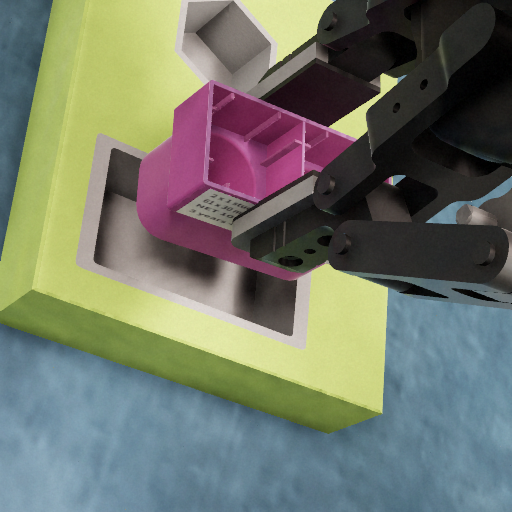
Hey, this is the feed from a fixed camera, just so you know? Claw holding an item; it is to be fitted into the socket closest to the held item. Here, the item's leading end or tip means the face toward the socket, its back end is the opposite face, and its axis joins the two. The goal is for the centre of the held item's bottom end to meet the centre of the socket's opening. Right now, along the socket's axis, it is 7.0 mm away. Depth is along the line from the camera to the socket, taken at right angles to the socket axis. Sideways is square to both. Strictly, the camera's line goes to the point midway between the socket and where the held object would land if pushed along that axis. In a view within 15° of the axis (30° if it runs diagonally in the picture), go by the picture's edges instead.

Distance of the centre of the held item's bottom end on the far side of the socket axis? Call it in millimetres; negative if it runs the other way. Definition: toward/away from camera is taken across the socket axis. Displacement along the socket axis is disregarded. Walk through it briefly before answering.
Leading end at [225, 217], socket at [204, 244]
Gap along the axis ≈ 7.0 mm
Pushed straight in, it lands at [212, 225]
Its miss has a component of 16.7 px farther from the camera
Scale that way ≈ 2.6 px/mm
Offset = 16.7 / 2.6 = 6.4 mm
So: +6.4
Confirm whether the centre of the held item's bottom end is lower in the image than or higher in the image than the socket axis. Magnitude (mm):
higher, 3.3 mm
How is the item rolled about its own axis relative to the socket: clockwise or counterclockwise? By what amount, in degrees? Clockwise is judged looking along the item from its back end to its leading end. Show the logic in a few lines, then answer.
Across its leading end, its midline runs from [223, 260] to [227, 175]
Matched to the socket, that would run from [220, 259] to [230, 176]
So it's rolled about 4° counterclockwise
So: counterclockwise, 4°
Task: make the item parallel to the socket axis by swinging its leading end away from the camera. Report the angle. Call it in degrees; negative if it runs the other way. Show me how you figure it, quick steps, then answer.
Leading end at [225, 217]
30 mm back along its center line: [286, 178]
If it were straight, that would be at [286, 178]
The difference has a component of 0.3 px closer to the camera
At about 2.61 px/mm, that's 0.3 / 2.61 = 0.1 mm
Its back end leans asin(0.1 / 30) = 0° that way
So: 0
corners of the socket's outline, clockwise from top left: [111, 146], [301, 227], [292, 337], [92, 262]
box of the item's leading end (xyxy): [133, 143, 307, 287]
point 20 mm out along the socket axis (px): [243, 219]
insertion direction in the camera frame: [-0.58, 0.33, 0.75]
